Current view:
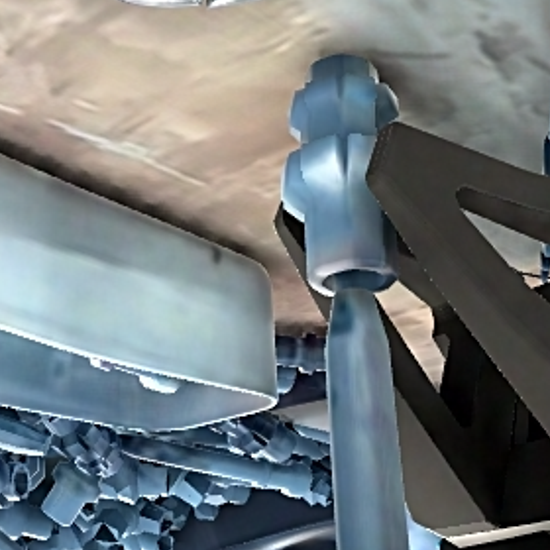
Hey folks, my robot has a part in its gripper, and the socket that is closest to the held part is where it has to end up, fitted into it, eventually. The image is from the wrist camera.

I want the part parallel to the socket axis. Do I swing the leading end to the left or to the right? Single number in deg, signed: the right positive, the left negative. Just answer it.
0
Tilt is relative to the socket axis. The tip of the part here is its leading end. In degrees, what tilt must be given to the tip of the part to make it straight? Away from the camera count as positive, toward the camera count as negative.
-4°
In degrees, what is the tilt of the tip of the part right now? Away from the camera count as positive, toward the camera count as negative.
+4°
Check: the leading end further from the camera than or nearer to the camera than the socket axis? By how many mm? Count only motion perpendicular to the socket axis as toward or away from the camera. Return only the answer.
further, 2.1 mm
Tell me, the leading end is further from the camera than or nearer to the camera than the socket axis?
further
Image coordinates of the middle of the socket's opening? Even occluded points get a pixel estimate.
(354, 281)
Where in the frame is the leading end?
(353, 296)
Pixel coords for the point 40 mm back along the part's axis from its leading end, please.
(372, 538)
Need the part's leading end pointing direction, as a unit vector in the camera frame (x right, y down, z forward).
[-0.10, -0.86, 0.50]
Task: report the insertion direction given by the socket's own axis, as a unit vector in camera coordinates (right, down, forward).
[-0.10, -0.89, 0.44]
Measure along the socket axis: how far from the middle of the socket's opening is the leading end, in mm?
1.8 mm
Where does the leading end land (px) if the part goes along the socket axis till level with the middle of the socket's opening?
(352, 286)
